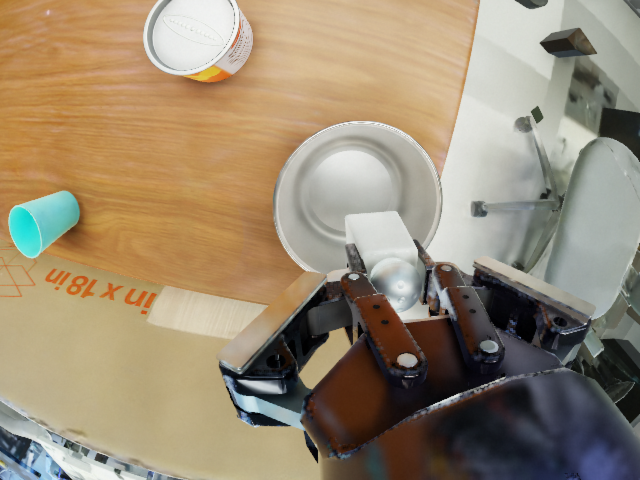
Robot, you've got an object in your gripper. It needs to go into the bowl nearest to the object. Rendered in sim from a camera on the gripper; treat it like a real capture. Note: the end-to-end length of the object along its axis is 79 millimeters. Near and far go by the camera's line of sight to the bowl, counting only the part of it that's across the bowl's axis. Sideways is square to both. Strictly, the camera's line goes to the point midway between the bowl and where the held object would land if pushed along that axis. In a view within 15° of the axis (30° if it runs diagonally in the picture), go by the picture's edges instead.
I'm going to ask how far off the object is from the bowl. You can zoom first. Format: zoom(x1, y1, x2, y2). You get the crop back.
zoom(210, 30, 560, 380)
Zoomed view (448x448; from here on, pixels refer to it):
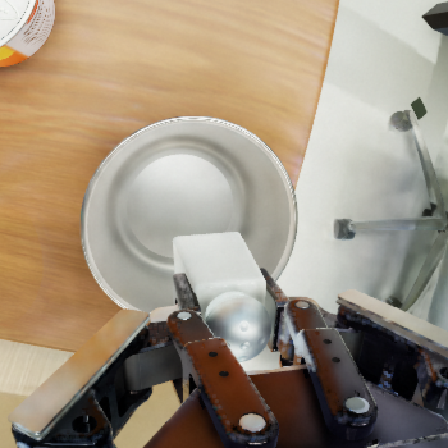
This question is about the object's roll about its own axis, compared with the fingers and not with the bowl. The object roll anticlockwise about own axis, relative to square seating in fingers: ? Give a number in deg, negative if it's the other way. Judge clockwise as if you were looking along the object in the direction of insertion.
1
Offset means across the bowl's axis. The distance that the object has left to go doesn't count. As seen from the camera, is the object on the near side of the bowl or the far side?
far
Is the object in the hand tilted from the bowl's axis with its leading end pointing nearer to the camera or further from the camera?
Further
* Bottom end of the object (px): (207, 265)
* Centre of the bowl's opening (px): (193, 230)
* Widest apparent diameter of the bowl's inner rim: 211 px
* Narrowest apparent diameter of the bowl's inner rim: 200 px
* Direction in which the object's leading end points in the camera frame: [-0.01, -0.36, 0.93]
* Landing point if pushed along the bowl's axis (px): (205, 261)
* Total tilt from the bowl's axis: 2°
